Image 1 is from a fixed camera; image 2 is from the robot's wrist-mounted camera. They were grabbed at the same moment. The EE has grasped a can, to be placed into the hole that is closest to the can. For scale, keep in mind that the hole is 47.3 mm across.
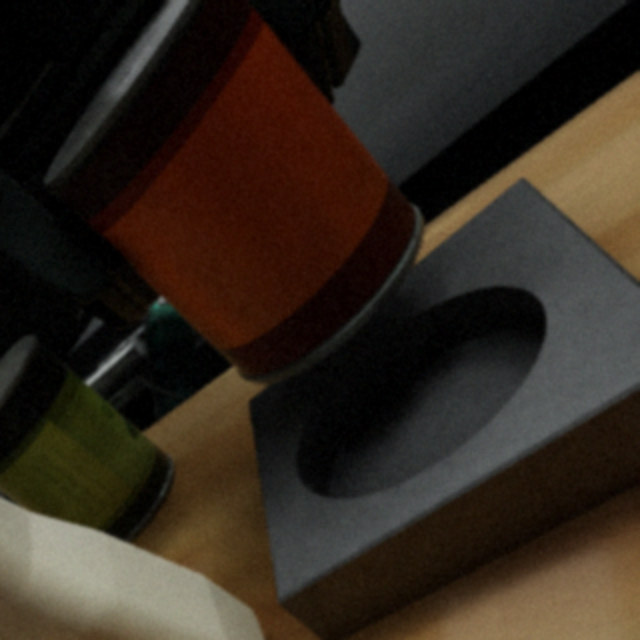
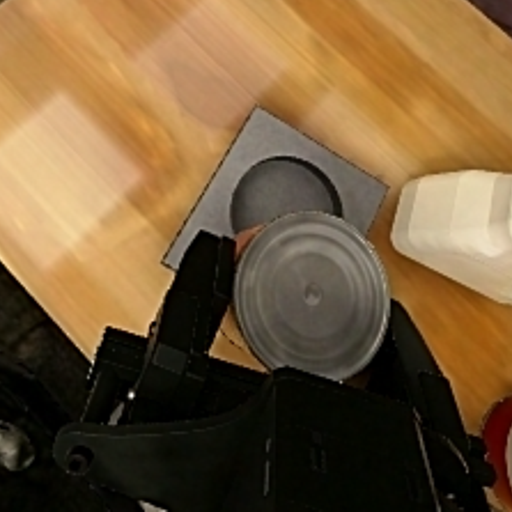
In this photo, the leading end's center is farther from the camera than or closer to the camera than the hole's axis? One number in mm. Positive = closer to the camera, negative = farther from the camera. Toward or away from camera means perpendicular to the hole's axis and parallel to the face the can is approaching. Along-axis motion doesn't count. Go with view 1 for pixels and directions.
-30.5
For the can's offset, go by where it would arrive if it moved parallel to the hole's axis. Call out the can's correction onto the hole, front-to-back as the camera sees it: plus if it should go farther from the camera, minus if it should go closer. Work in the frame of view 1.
-30.5 mm
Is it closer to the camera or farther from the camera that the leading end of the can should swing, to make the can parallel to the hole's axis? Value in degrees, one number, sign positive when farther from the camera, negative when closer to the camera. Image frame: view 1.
0
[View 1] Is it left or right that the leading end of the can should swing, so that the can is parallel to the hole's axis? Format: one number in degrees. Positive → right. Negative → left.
0
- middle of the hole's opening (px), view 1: (405, 394)
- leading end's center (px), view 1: (324, 300)
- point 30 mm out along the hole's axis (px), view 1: (306, 285)
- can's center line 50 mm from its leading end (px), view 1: (161, 122)
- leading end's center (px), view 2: (265, 288)
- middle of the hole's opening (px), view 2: (287, 213)
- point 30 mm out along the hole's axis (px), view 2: (307, 205)
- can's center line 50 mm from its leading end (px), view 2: (302, 293)
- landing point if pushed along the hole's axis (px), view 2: (259, 287)
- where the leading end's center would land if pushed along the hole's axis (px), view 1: (359, 338)
